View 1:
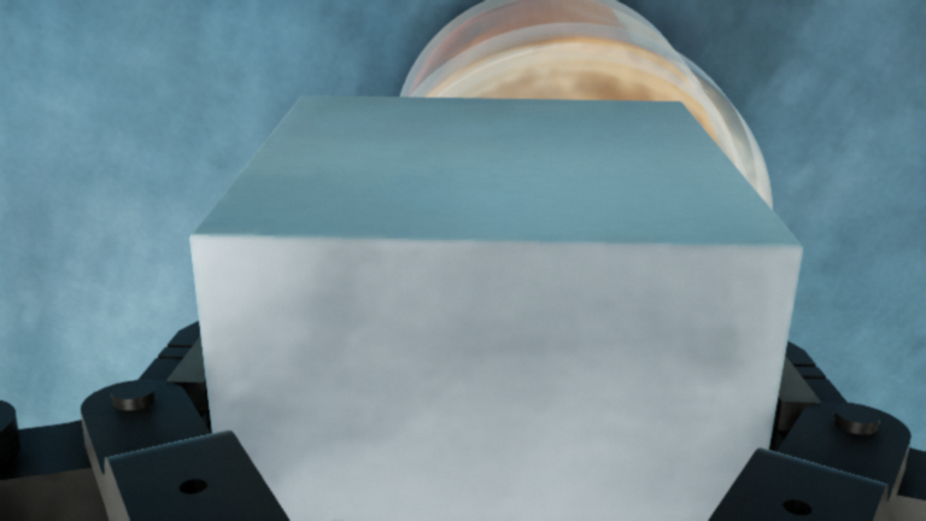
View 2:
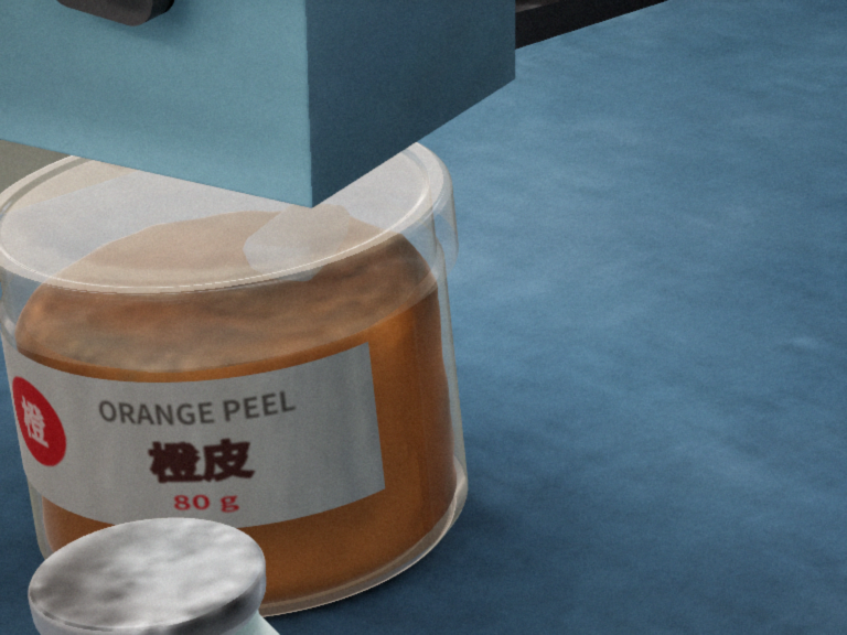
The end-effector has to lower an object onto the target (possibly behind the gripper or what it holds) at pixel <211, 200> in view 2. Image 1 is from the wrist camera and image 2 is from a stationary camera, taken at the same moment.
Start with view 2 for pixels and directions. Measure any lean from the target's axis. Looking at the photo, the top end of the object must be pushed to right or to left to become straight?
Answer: left

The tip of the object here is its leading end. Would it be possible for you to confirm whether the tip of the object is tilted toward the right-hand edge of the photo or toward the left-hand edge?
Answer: It is tilted toward the left-hand edge.

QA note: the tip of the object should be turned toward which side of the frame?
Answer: Right

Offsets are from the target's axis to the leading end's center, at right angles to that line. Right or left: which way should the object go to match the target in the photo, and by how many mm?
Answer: Left, 9.7 mm

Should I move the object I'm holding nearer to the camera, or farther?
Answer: I should move it nearer.

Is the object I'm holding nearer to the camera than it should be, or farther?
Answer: It's farther than it should be.

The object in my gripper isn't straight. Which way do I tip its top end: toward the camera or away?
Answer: Away from the camera.
